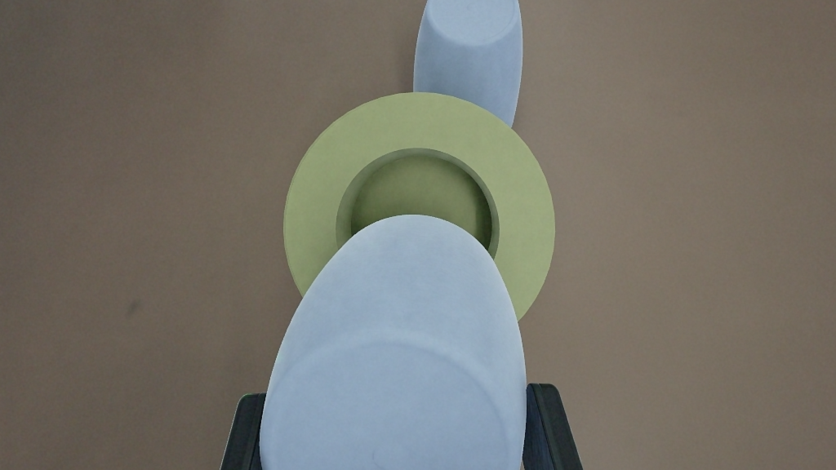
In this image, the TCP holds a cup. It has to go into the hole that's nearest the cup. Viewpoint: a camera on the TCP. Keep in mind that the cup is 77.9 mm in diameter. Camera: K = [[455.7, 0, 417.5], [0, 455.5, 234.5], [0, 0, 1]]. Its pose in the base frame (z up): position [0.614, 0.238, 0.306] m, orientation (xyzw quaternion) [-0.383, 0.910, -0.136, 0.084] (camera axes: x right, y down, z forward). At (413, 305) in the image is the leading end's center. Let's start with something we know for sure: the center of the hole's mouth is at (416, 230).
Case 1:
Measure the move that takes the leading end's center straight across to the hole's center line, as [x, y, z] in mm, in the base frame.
[20.0, -19.8, 11.3]
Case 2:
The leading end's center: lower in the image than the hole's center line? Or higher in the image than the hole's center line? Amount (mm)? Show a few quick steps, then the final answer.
Leading end at (413, 305), hole at (416, 230)
Gap along the axis ≈ 26.4 mm
Pushed straight in, it lands at (417, 293)
Its miss has a component of 62.6 px down in the image
Scale that way ≈ 2.06 px/mm
Offset = 62.6 / 2.06 = 30.4 mm
Answer: 30.4 mm lower
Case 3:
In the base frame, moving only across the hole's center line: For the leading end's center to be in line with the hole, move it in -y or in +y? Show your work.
Move right ≈ -0.2 mm, along [-0.71, -0.70, 0.01]
Move down in the image ≈ -30.4 mm, along [-0.66, 0.66, -0.37]
y: -0.2 × -0.7 + -30.4 × 0.66 = -19.9 mm
Answer: -y
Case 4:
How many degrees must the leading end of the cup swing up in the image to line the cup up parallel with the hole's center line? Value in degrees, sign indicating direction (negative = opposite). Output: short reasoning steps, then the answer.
Leading end at (413, 305)
50 mm back along its center line: (405, 350)
If it were straight, that would be at (401, 340)
The difference has a component of 10.7 px down in the image
At about 3.09 px/mm, that's 10.7 / 3.09 = 3.5 mm
Its rear end leans asin(3.5 / 50) = 4° that way, so its leading end points up in the image
Answer: -4
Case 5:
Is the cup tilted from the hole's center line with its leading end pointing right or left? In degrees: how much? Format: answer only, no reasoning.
1° left
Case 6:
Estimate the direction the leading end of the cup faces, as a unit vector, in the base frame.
[0.32, -0.30, -0.90]
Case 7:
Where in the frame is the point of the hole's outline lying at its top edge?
(416, 147)
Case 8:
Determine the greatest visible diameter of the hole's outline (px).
164
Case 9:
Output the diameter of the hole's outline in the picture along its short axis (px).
162
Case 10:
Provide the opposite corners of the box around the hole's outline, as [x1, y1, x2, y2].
[335, 148, 499, 311]
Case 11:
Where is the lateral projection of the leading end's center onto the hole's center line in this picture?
(412, 234)
